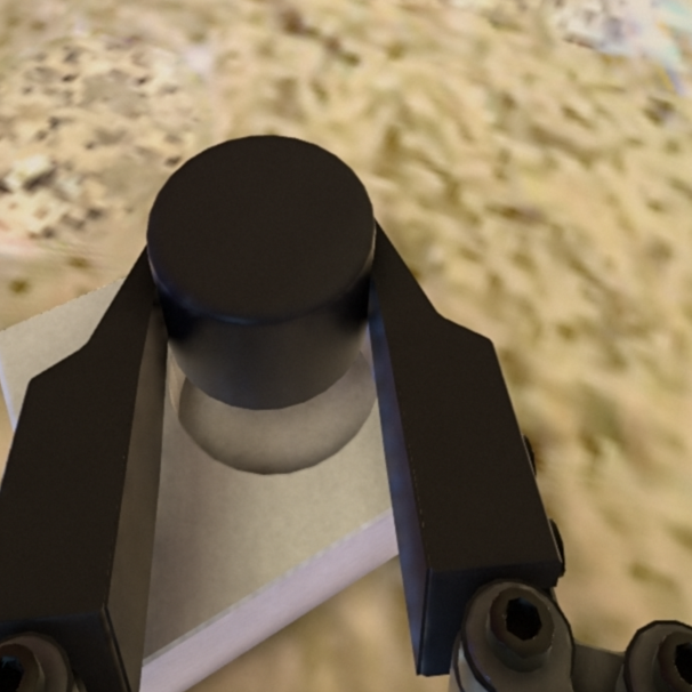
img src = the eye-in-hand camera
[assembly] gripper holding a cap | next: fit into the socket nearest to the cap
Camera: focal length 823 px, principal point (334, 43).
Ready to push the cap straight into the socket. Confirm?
Yes. It's lined up and straight, so slide it straight in.
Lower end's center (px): (268, 310)
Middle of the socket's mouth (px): (275, 362)
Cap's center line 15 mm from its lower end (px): (264, 254)
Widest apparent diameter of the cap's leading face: 202 px
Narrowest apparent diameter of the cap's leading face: 180 px
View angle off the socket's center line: 26.5°
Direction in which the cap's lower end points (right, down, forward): [-0.01, 0.75, 0.66]
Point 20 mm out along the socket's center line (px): (270, 299)
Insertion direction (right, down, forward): [-0.01, 0.74, 0.68]
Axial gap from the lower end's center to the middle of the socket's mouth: 17.0 mm
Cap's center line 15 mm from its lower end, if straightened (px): (263, 255)
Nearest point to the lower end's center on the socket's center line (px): (271, 310)
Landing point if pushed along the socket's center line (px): (272, 362)
